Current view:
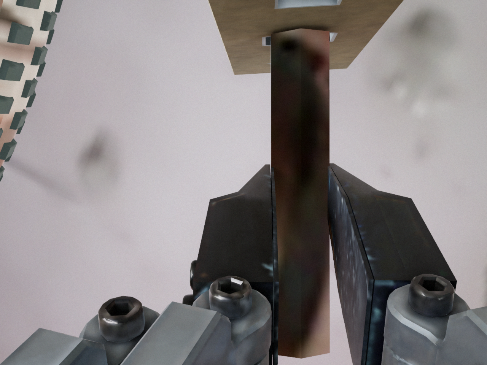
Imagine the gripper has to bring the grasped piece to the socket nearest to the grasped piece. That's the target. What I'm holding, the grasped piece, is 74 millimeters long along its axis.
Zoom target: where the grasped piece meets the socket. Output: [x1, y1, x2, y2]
[140, 10, 400, 270]
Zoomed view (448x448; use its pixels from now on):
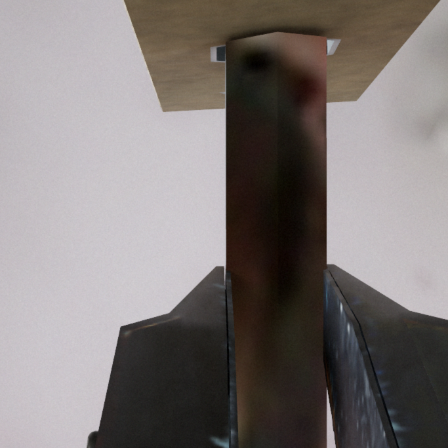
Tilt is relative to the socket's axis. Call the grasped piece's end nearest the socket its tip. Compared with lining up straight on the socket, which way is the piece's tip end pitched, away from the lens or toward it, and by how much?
Away from the lens, 2°
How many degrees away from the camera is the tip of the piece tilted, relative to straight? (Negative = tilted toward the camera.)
2°
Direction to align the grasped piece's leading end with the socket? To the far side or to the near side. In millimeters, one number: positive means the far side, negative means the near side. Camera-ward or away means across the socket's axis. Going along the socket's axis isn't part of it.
6
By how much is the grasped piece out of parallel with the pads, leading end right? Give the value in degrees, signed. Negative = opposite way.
-2
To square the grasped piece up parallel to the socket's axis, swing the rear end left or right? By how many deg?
Right, 1°
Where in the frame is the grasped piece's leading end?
(274, 46)
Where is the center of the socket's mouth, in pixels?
(273, 50)
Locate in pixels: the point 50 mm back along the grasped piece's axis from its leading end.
(287, 409)
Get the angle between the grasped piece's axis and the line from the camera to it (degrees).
75°
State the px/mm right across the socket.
7.0
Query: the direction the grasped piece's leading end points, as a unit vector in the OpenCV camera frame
[-0.04, -1.00, 0.01]
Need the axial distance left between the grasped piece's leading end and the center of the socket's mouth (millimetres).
1 mm
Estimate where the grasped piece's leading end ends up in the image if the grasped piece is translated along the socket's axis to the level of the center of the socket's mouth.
(273, 40)
